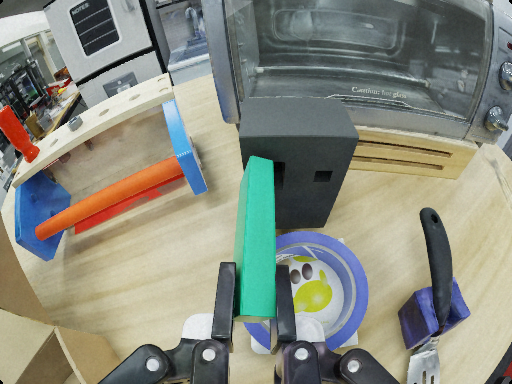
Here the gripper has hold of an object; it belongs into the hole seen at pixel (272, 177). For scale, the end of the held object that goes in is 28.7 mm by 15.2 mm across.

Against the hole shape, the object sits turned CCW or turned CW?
CW
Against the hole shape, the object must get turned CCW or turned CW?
CCW
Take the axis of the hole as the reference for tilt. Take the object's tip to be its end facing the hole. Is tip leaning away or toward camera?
away
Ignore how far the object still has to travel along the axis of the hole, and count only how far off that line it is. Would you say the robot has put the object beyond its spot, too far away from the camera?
No
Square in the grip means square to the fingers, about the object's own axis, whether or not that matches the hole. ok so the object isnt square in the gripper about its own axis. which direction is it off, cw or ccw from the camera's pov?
cw
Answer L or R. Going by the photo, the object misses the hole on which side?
L
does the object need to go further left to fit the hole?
no
